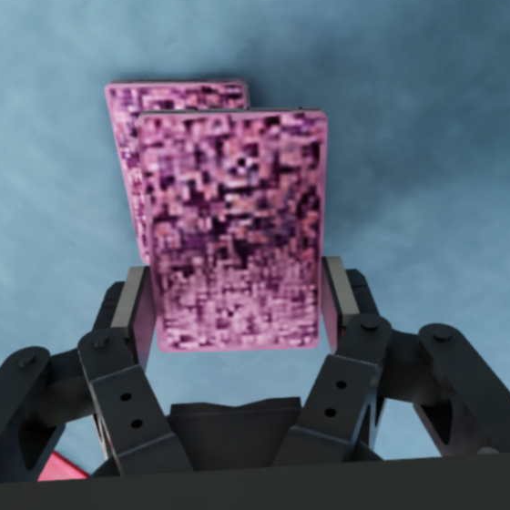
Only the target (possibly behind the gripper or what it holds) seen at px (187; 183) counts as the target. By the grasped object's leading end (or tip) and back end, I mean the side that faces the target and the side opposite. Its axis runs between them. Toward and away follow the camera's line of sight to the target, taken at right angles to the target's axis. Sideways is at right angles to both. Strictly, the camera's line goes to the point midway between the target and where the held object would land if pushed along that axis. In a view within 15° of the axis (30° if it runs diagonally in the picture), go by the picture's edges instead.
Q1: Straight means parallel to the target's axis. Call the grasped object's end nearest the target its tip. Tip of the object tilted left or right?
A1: Left
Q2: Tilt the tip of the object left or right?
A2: Right
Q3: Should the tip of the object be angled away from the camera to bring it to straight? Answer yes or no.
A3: no
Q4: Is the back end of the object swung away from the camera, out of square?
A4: No
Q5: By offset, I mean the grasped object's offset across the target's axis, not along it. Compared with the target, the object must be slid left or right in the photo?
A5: Left
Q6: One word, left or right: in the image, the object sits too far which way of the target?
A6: right
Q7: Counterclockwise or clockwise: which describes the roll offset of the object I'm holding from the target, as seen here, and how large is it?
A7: Clockwise, 3°.
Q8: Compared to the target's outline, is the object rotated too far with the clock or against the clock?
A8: with
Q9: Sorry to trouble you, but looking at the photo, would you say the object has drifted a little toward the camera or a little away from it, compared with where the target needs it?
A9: toward
